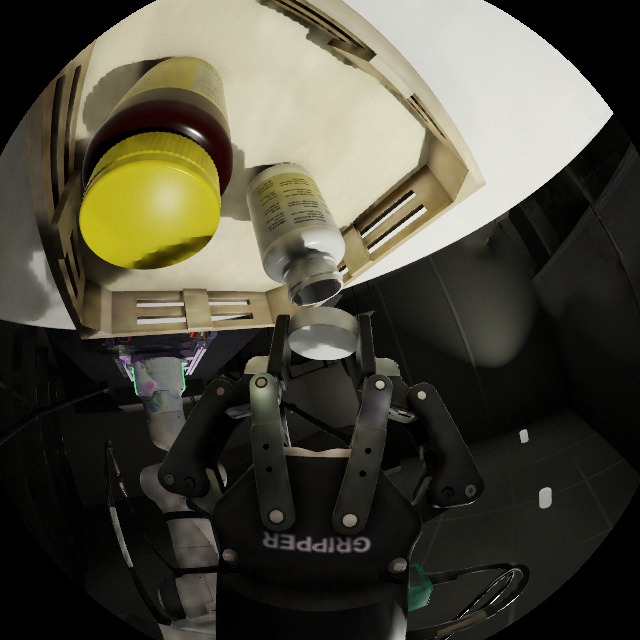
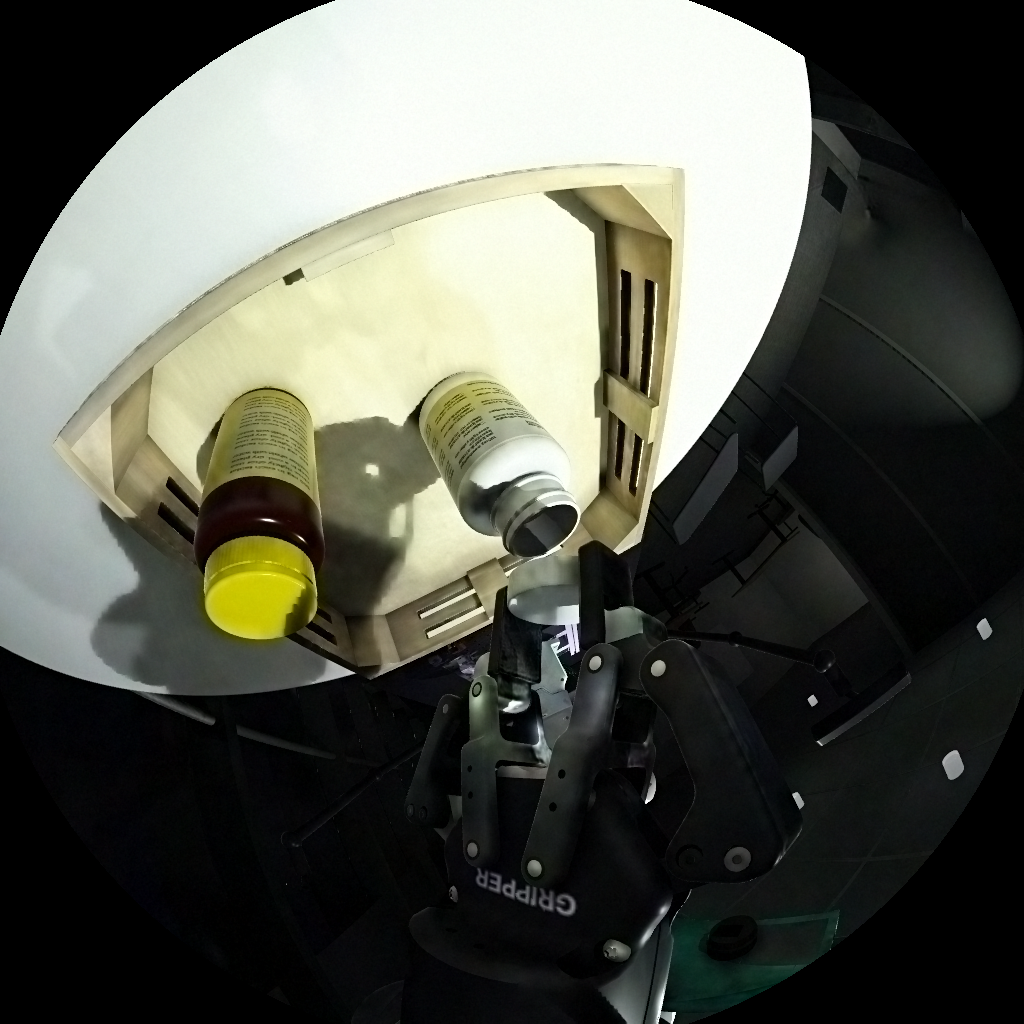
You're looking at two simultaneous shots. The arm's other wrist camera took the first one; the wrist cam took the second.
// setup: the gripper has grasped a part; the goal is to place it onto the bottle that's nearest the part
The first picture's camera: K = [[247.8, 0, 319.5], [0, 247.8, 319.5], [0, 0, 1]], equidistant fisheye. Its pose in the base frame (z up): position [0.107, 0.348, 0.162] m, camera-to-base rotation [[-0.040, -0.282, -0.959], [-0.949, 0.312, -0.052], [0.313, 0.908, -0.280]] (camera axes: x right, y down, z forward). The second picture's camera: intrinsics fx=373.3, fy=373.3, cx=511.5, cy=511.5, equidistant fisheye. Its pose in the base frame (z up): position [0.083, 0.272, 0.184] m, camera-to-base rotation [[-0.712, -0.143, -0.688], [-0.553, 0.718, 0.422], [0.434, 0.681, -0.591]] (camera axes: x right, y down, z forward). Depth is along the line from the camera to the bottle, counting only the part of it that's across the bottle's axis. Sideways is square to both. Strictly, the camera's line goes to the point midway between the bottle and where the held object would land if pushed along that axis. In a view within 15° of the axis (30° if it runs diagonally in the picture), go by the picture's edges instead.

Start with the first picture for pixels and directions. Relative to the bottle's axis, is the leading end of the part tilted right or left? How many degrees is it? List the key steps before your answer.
Leading end at (323, 328)
10 mm back along its center line: (322, 343)
If it were straight, that would be at (329, 344)
The difference has a component of 5.6 px left
At about 1.79 px/mm, that's 5.6 / 1.79 = 3.1 mm
Its tail end leans asin(3.1 / 10) = 18° that way, so its leading end points right
Final answer: 18 degrees right

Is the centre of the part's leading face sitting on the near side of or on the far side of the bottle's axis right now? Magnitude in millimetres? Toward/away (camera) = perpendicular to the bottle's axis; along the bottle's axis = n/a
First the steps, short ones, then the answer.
The first picture: leading end at (323, 328), bottle at (317, 293)
The second picture: leading end at (560, 581), bottle at (546, 532)
Let g be the gap along the axis, d the offset away from the first picture's camera, and s the offset to the right in the first picture
s ≈ -3.4 mm
In the first picture it looks 19.7 mm out along the axis: 0.93 g + 0.38 d = 19.7
In the second picture it looks -6.1 mm across the axis (right is positive): 0.54 d + 0.84 s = -6.1
Solving: g = 23.6 mm, d = -6.0 mm
Final answer: 6.0 mm to the near side

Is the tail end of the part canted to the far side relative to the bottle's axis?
No
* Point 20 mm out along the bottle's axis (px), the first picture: (328, 322)
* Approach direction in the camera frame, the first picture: [-0.31, -0.91, 0.28]
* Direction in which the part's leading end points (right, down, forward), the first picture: [0.06, -0.82, 0.57]
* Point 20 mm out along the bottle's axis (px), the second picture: (570, 567)
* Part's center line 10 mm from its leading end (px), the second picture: (561, 605)
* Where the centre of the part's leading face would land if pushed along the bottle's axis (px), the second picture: (531, 537)
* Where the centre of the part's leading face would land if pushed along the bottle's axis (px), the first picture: (311, 291)
